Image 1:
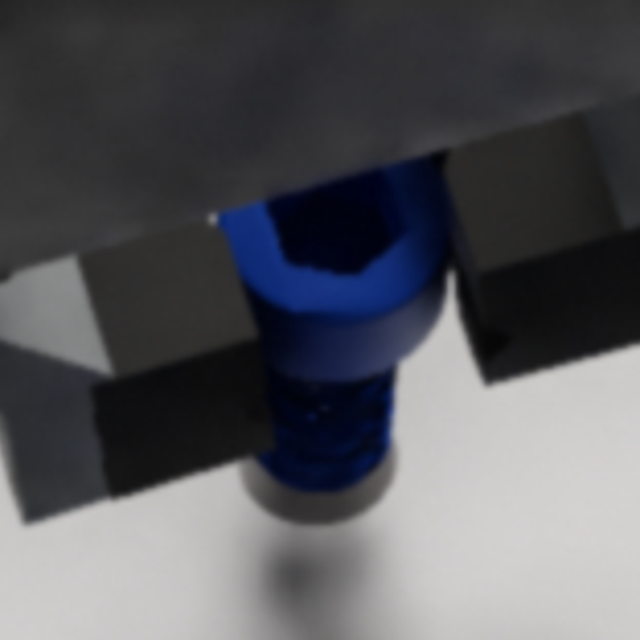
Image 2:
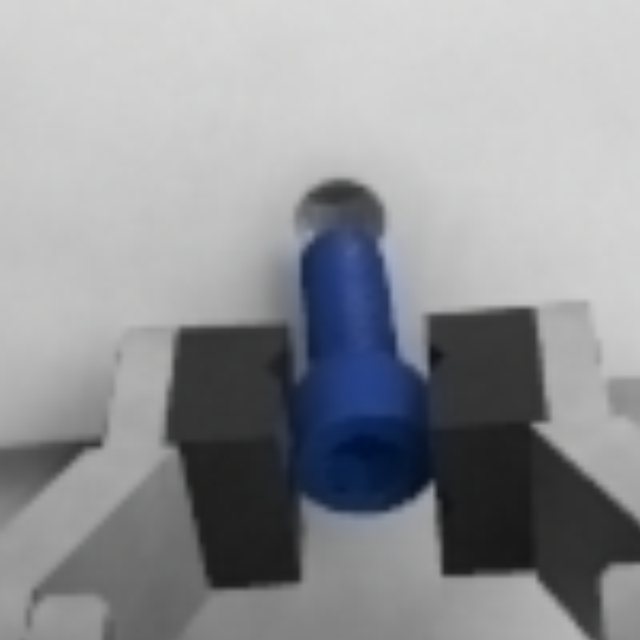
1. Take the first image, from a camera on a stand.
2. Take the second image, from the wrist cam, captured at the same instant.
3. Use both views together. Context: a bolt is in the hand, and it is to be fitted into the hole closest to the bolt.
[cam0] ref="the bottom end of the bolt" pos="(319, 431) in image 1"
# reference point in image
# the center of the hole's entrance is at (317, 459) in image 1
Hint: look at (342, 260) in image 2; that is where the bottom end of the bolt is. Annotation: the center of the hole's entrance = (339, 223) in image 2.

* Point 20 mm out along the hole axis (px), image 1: (307, 248)
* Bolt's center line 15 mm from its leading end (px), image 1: (327, 318)
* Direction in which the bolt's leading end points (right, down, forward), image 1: [-0.05, 0.37, 0.93]
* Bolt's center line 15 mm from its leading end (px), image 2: (354, 364)
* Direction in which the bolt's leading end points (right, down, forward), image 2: [-0.10, -0.65, 0.75]
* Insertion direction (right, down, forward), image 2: [-0.09, -0.48, 0.87]
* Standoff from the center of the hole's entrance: 4.9 mm
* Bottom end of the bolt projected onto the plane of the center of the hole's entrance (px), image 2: (339, 238)
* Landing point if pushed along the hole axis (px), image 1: (321, 482)
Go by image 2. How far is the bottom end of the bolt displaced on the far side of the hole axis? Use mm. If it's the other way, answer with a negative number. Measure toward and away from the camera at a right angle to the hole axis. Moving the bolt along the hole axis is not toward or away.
+1.6
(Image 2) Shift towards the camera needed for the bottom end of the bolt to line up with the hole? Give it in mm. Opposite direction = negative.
+1.6
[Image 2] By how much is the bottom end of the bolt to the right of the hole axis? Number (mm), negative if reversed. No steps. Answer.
-0.2
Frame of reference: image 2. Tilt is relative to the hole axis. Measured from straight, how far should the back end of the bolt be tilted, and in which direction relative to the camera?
12°, toward the camera
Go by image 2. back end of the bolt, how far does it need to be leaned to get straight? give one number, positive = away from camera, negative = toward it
-12°
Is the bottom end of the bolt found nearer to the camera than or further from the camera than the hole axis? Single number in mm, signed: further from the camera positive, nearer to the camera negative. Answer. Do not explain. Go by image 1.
-1.6
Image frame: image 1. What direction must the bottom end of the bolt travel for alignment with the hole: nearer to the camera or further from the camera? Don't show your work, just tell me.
Further
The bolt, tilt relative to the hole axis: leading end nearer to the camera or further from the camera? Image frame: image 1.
Further
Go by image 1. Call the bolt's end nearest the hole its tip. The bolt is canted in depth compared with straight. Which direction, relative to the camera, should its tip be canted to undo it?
Toward the camera
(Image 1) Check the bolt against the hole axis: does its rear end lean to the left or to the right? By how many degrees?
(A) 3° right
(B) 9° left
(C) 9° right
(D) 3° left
A
